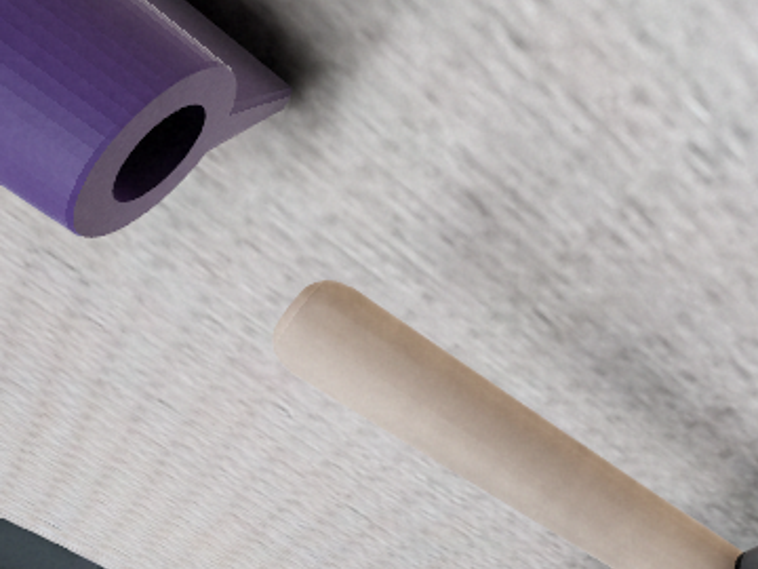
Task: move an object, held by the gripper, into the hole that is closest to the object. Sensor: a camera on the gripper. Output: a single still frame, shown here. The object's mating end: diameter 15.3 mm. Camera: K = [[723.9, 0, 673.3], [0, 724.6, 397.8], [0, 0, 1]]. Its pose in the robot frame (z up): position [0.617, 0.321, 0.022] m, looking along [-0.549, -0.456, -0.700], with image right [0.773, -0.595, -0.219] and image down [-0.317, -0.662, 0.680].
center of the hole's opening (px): [160, 153]
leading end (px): [290, 309]
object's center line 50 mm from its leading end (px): [574, 486]
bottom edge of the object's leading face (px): [263, 345]
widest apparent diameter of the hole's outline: 127 px
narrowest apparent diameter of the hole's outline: 45 px
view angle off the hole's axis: 73 deg
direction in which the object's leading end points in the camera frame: [-0.76, -0.55, -0.35]
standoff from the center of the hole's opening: 23.8 mm
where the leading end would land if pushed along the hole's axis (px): [125, 193]
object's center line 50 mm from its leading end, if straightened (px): [564, 500]

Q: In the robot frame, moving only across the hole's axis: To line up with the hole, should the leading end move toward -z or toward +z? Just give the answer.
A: -z

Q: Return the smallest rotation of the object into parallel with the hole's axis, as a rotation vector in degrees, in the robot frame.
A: [-2, 0, -2]

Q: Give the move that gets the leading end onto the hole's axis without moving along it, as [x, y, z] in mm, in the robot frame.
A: [4.4, 0.8, -5.1]

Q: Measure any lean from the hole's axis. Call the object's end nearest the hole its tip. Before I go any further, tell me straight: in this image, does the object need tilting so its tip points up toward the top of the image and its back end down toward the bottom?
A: Yes

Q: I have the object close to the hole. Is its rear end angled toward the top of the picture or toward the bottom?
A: Top

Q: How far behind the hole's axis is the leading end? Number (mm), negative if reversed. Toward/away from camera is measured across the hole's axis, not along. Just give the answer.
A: +0.4
